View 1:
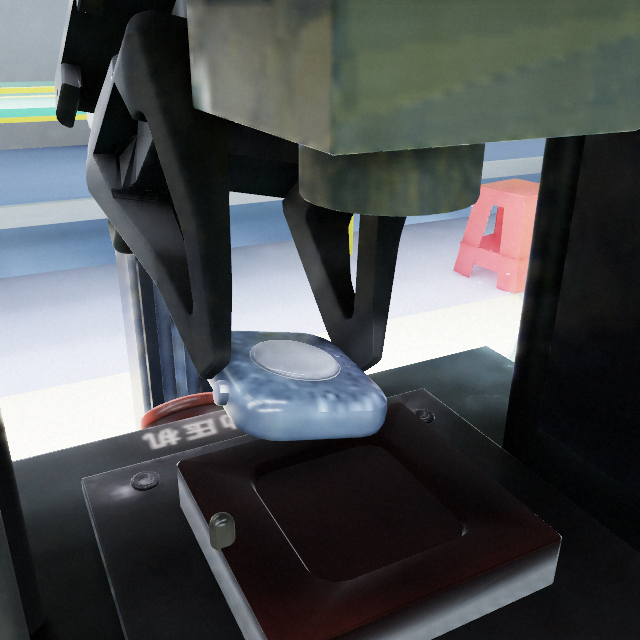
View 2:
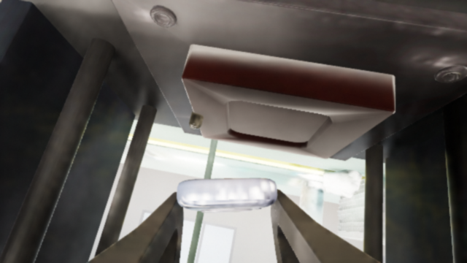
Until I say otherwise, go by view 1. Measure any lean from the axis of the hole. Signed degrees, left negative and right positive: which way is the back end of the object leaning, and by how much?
+11°
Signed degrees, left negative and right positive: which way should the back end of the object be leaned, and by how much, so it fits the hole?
-11°
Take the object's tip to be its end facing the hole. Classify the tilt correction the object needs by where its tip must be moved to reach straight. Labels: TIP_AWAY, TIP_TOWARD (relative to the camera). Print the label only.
TIP_AWAY
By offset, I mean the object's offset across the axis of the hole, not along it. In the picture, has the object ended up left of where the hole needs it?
Yes
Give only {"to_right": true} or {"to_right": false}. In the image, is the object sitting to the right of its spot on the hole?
{"to_right": false}
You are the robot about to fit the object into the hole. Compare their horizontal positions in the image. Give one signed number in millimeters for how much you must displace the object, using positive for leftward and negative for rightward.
-18.3 mm
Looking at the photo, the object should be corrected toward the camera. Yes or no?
No
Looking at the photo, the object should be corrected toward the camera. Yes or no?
No
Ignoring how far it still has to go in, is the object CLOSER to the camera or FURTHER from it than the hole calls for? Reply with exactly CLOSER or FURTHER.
CLOSER
